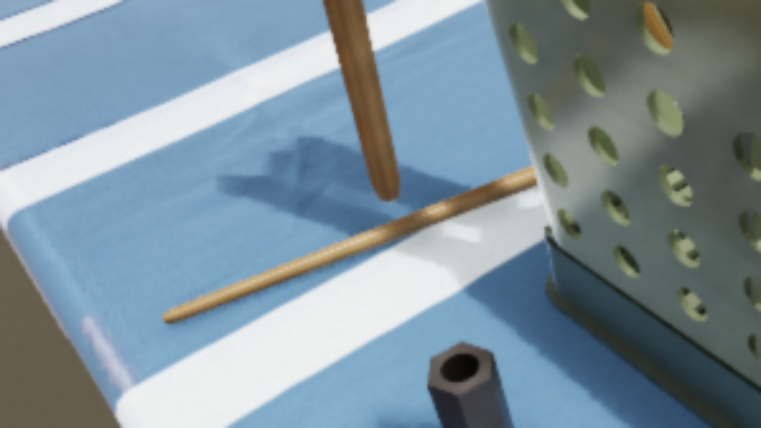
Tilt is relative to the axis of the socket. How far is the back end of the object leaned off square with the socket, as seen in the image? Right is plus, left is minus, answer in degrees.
4.4°
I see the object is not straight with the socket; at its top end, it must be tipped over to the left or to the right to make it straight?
It must be tipped to the left.
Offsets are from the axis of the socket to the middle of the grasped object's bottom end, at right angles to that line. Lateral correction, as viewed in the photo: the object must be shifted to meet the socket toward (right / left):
Right
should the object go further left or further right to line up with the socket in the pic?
further right
